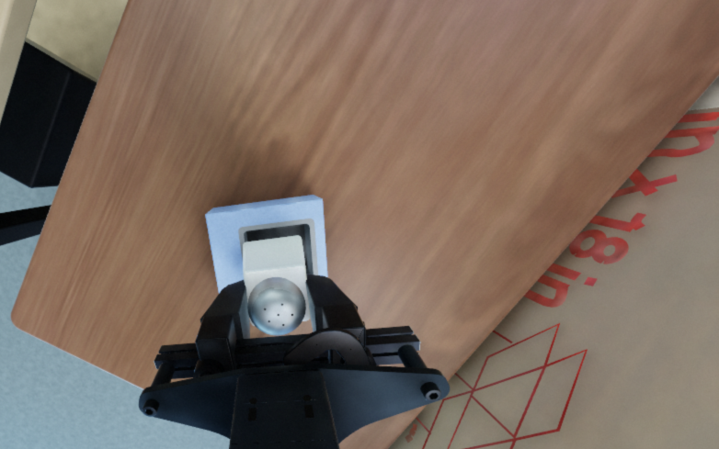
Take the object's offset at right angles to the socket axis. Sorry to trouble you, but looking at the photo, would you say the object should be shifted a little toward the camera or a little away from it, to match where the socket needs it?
toward

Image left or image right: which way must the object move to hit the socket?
Image right

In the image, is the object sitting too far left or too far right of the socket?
Left
